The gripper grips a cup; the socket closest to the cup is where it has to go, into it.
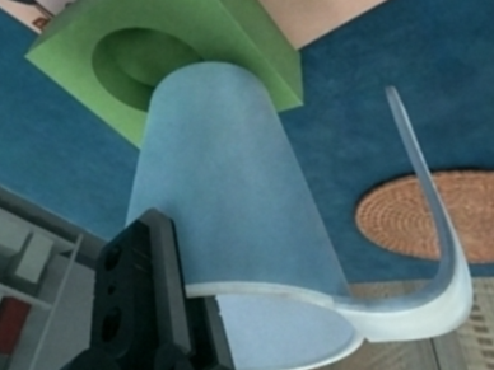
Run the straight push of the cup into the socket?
No. Swing the cup's back end 9.7° left and 8.7° farther from the camera, pivoting on its leading end. Shift the cup 34.7 mm left and 2.3 mm closer to the camera. Then push it straight in.

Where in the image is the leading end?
(208,104)

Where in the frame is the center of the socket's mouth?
(150,75)

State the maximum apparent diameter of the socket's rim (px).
124 px

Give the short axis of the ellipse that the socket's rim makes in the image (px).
82 px

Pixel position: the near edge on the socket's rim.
(157,30)

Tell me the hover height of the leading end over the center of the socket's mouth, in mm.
7.1 mm

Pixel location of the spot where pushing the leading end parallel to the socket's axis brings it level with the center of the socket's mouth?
(210,94)

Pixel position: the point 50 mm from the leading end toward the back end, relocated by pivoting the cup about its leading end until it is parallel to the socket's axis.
(193,193)
